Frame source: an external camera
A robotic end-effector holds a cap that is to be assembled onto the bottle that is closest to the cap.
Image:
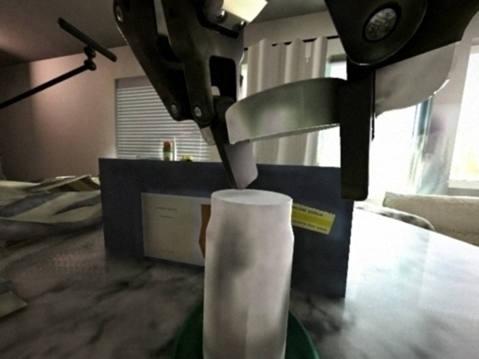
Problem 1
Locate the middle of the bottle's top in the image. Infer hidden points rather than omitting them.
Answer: [251, 194]

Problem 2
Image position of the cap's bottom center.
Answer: [282, 135]

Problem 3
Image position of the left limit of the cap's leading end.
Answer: [231, 144]

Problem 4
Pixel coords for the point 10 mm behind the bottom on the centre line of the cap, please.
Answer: [280, 112]

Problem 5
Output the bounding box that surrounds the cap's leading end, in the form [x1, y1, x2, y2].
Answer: [229, 122, 349, 144]

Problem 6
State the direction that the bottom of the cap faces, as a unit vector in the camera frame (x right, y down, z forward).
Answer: [0.15, 0.97, 0.20]

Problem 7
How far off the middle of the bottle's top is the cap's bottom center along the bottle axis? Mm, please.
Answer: 31 mm

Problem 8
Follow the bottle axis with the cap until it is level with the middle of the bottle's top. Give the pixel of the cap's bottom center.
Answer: [278, 200]

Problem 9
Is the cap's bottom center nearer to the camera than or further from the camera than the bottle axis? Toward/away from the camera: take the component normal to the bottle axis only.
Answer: nearer

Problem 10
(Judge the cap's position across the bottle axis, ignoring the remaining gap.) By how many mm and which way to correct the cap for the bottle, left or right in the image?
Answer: 14 mm left

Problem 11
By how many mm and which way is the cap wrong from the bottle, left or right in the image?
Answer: 14 mm right

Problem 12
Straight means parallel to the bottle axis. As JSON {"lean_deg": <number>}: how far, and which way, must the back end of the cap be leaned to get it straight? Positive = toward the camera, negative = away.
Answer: {"lean_deg": -9}
